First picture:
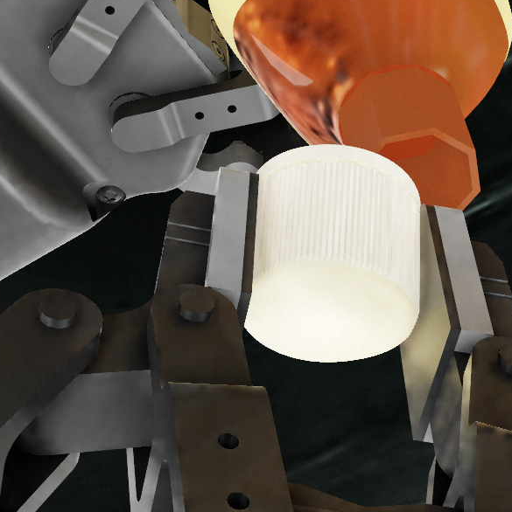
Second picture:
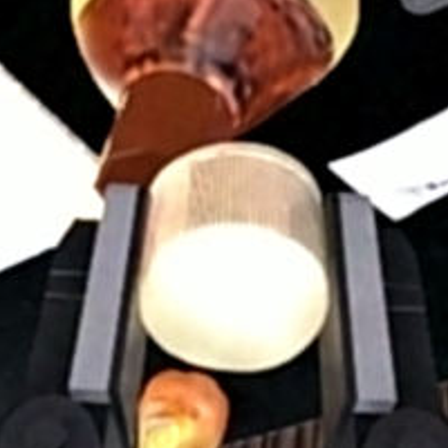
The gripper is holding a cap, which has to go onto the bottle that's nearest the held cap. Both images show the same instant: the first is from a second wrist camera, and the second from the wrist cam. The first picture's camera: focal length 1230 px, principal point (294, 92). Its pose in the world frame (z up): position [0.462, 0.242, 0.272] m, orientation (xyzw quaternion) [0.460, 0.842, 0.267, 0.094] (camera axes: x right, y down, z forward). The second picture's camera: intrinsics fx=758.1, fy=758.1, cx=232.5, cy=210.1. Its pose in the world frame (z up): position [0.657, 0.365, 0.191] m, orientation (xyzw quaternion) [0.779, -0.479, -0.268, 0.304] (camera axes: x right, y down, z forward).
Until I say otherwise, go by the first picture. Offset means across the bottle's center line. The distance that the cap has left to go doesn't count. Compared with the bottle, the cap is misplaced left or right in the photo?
Left
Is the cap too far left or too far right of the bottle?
left
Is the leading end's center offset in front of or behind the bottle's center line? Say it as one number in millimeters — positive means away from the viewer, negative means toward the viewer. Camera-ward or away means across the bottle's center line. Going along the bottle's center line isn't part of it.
-4.5
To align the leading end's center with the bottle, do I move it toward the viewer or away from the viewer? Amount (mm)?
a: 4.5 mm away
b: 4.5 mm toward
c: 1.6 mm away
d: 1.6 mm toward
a
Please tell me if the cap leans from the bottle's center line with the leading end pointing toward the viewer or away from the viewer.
Toward
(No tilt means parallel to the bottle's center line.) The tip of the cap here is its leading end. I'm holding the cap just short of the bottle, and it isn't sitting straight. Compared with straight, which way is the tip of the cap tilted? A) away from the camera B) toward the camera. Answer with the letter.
B
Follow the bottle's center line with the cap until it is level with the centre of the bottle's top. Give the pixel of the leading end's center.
(331, 183)
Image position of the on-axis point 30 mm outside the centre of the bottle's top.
(448, 294)
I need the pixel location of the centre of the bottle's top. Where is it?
(416, 183)
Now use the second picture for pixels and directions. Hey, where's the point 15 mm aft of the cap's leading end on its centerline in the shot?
(233, 263)
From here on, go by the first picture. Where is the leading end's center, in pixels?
(334, 198)
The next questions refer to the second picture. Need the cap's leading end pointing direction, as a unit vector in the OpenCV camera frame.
[0.02, -0.55, 0.84]
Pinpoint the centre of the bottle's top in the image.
(155, 193)
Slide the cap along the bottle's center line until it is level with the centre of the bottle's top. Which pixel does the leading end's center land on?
(238, 194)
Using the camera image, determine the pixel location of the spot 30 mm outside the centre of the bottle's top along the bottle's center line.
(119, 326)
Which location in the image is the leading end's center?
(234, 212)
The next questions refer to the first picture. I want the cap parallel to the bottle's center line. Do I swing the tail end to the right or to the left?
Right
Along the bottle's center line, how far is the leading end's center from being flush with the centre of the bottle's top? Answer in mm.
4.7 mm
